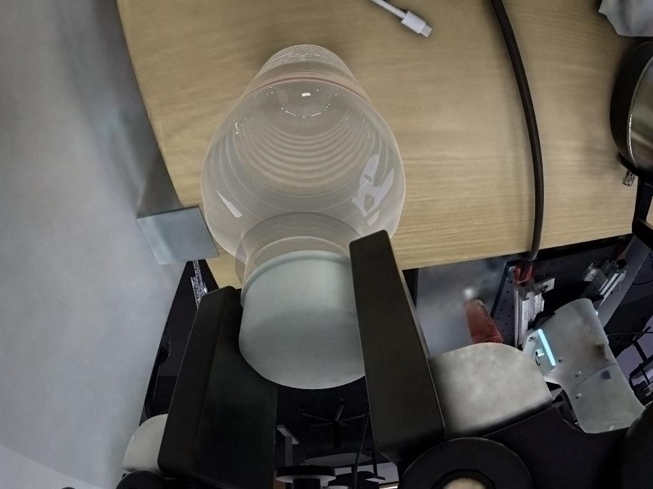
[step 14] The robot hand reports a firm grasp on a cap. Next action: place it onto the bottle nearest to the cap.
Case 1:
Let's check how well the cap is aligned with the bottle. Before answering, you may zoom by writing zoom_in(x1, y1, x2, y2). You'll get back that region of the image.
zoom_in(170, 170, 410, 410)
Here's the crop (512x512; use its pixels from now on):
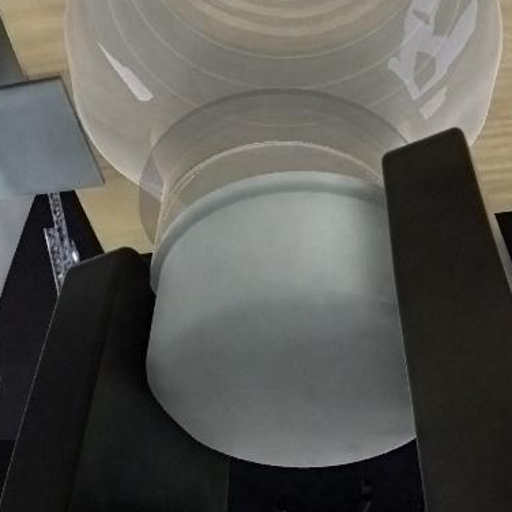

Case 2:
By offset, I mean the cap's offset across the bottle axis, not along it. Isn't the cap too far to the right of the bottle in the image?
Yes

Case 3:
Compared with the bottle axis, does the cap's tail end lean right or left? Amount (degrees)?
left, 2°

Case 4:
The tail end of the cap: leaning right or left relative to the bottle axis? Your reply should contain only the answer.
left

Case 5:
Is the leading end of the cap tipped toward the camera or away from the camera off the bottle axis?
away

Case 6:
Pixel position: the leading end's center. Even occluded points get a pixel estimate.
(303, 291)

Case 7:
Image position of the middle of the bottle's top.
(283, 237)

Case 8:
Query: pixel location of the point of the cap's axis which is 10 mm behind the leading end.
(303, 375)

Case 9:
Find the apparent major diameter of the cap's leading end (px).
302 px

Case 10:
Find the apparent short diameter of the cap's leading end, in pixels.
210 px

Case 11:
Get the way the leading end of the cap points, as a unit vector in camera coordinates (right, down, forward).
[-0.03, -0.58, 0.81]

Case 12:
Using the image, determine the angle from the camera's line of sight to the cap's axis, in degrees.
46°

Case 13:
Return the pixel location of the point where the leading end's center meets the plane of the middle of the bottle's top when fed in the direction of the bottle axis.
(301, 238)
